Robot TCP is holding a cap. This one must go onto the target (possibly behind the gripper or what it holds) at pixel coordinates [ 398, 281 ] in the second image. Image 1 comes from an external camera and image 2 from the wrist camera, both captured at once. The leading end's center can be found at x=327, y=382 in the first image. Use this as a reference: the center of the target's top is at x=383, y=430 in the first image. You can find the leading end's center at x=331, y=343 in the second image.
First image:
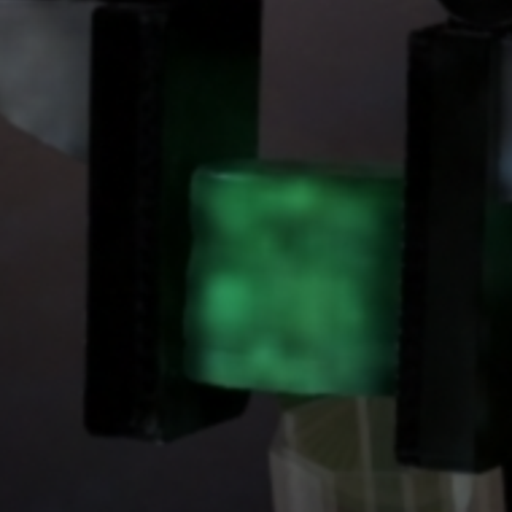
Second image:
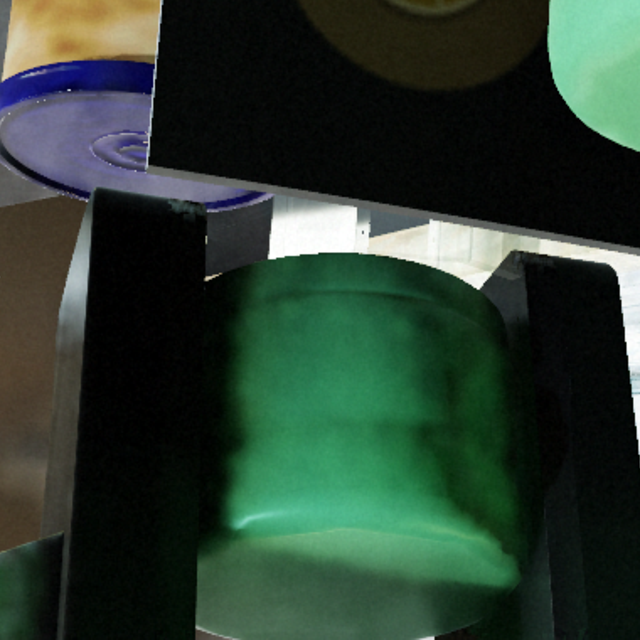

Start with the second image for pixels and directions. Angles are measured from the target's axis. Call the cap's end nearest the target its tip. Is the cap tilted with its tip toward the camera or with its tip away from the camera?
It's tilted 19.9° with its tip away from the camera.

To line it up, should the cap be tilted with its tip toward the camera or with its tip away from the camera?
Tilt it 19.9° with its tip toward the camera.

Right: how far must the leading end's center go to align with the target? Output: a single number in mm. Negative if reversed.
+4.5
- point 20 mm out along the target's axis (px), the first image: x=364, y=220
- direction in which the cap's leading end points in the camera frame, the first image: [-0.04, 0.99, 0.13]
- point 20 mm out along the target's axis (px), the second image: x=380, y=563
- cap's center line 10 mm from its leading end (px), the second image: x=334, y=472
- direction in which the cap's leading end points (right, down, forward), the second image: [-0.02, -0.84, 0.55]
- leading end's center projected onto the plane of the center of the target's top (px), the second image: x=336, y=278
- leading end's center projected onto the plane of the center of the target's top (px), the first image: x=331, y=432
